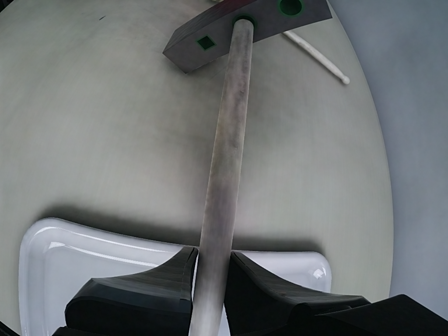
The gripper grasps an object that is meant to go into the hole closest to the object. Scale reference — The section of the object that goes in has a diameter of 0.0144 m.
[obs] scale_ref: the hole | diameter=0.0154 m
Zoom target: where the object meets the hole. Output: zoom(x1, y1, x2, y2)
zoom(180, 0, 280, 100)
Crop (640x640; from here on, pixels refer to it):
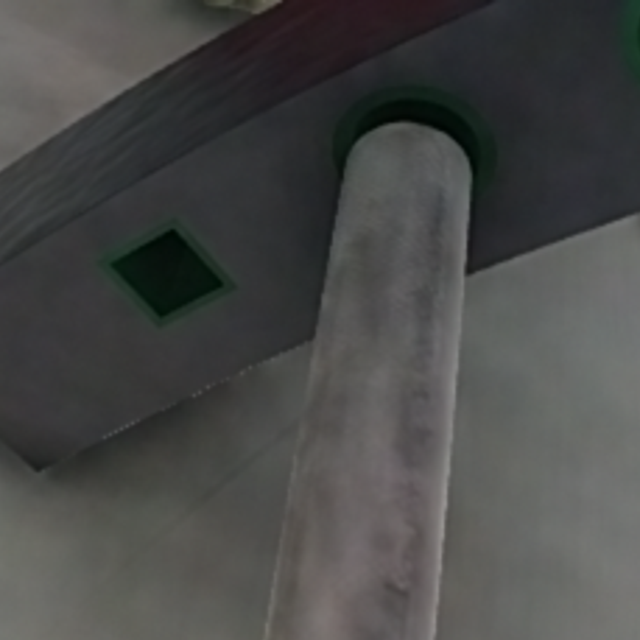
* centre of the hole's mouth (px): [414, 153]
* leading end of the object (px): [410, 161]
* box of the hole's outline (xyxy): [348, 99, 480, 206]
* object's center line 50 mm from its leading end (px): [371, 460]
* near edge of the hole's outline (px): [423, 100]
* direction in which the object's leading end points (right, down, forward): [0.13, -0.96, 0.26]
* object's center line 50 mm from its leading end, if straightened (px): [367, 421]
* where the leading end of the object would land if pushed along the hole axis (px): [410, 155]

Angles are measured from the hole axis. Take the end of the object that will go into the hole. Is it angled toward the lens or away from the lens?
Toward the lens

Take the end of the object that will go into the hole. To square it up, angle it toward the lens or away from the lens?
Away from the lens
